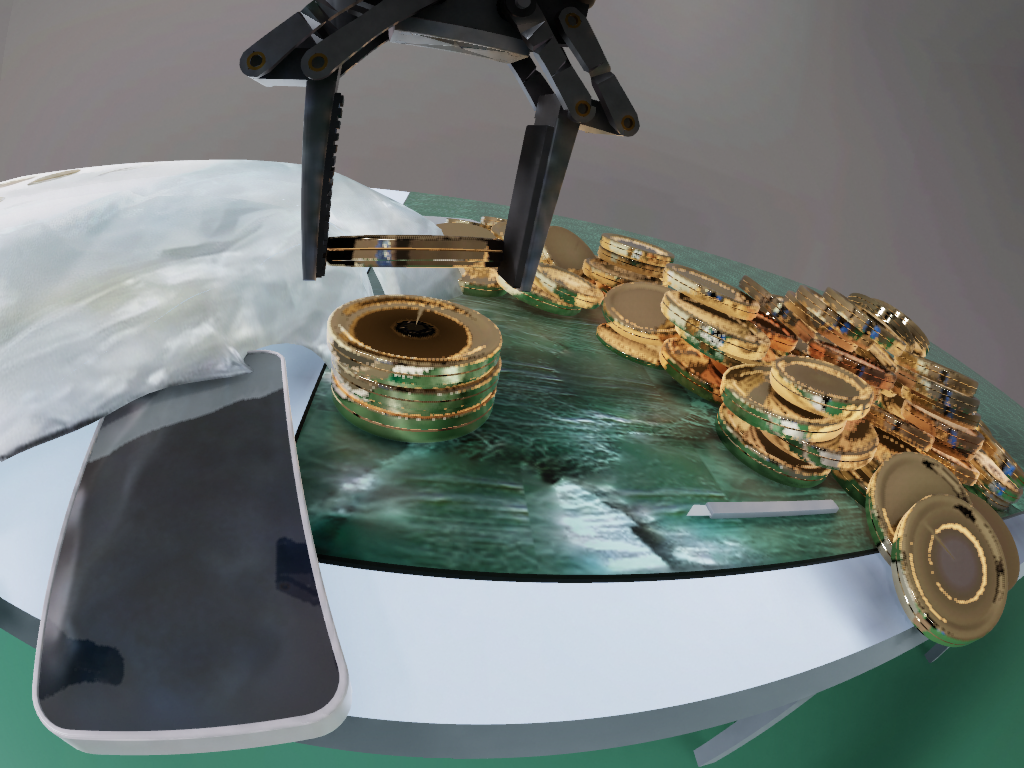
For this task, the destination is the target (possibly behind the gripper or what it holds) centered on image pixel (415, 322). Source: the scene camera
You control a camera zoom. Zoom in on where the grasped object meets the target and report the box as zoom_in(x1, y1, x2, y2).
zoom_in(270, 120, 570, 420)
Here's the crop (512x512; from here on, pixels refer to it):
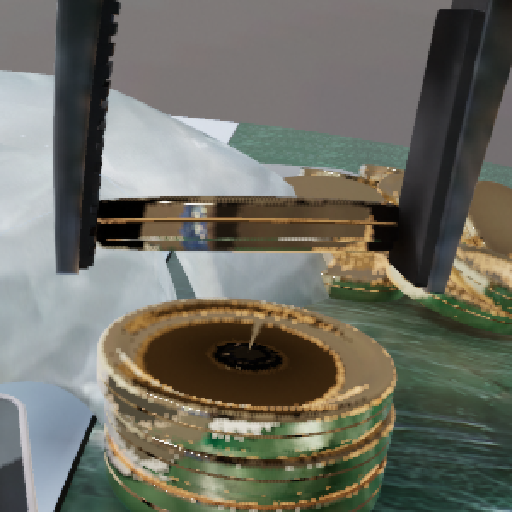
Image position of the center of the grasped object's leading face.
[244, 245]
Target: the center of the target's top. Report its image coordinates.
[248, 345]
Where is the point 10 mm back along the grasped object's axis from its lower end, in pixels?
[245, 204]
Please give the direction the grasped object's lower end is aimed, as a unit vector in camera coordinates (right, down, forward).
[-0.05, 0.96, 0.29]
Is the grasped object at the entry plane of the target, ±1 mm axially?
No
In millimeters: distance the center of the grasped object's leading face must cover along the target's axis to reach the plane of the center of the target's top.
23 mm
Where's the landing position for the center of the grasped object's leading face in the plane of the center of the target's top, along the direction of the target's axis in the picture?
[233, 334]
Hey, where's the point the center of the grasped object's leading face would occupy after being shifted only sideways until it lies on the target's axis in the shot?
[260, 253]
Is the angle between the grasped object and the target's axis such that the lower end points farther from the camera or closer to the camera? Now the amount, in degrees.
13 deg closer
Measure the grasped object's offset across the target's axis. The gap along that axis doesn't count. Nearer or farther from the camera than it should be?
farther
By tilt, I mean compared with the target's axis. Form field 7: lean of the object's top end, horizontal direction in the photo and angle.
Left, 6°
